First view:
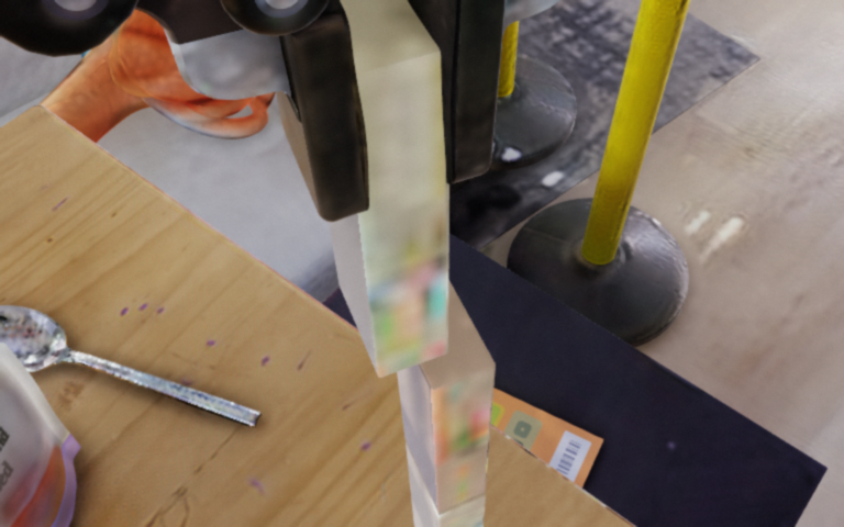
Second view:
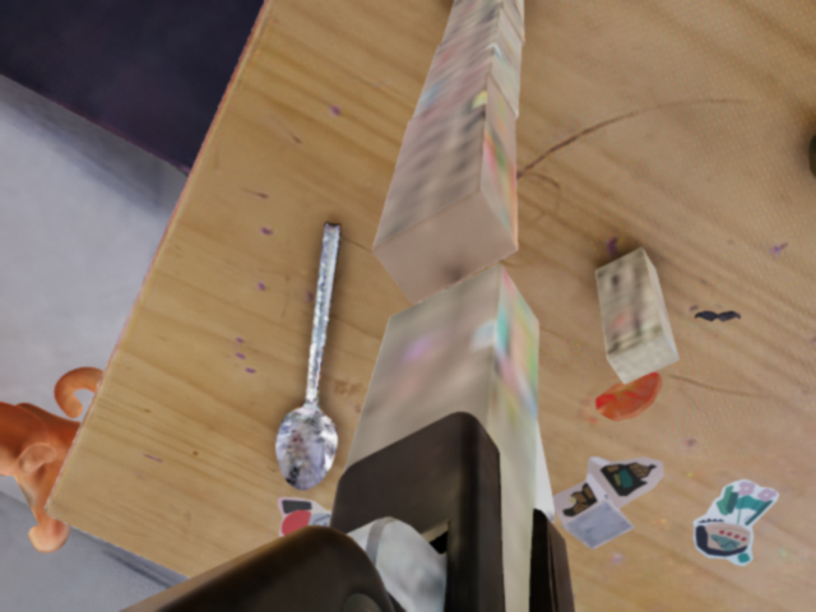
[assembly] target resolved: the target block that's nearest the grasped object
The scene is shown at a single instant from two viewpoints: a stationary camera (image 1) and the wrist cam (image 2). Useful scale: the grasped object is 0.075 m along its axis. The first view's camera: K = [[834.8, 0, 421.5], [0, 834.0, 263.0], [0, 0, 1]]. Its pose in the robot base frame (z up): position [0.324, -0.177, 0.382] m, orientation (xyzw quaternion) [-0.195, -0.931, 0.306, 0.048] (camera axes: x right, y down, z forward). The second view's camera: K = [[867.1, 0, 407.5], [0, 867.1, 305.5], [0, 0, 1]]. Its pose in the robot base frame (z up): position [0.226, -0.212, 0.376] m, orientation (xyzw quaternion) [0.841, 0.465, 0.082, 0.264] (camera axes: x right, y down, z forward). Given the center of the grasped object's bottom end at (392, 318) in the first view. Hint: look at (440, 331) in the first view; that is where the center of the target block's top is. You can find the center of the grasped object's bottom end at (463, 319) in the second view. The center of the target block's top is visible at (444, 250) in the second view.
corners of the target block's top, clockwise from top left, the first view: (386, 299), (448, 276), (497, 365), (431, 391)
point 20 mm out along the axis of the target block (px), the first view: (439, 278)
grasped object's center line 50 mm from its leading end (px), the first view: (376, 144)
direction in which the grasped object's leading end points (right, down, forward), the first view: [0.02, 0.60, 0.80]
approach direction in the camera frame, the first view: [0.03, 0.59, 0.81]
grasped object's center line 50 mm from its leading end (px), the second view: (437, 506)
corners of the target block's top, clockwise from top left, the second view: (369, 250), (478, 189), (519, 251), (412, 307)
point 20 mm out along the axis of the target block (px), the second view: (435, 304)
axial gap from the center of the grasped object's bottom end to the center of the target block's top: 10.0 mm
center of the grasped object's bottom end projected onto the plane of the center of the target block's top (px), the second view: (466, 292)
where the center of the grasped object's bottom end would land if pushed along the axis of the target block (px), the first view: (394, 343)
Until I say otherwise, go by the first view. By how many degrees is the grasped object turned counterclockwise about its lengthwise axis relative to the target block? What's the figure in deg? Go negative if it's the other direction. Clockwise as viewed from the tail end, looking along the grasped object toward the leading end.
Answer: -1
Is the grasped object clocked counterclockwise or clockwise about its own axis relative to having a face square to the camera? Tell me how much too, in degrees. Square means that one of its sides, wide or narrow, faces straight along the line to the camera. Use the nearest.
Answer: counterclockwise, 16 deg
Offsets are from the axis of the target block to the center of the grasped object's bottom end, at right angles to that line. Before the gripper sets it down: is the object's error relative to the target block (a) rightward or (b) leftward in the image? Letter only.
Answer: b
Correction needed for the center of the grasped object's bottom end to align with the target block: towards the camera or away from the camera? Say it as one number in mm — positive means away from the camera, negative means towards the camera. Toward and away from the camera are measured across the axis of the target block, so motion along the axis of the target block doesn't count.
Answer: 2.2
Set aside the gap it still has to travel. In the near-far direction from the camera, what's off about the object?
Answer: It's too near the camera.
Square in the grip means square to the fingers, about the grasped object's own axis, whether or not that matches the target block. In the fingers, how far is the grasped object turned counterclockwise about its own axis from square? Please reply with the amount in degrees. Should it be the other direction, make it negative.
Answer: 0
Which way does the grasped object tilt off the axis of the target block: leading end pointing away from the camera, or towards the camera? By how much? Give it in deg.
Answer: towards, 1 deg
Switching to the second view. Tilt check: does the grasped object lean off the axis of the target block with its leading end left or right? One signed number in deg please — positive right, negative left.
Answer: 1
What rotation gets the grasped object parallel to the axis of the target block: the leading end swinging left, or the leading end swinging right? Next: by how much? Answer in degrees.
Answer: left, 1 deg
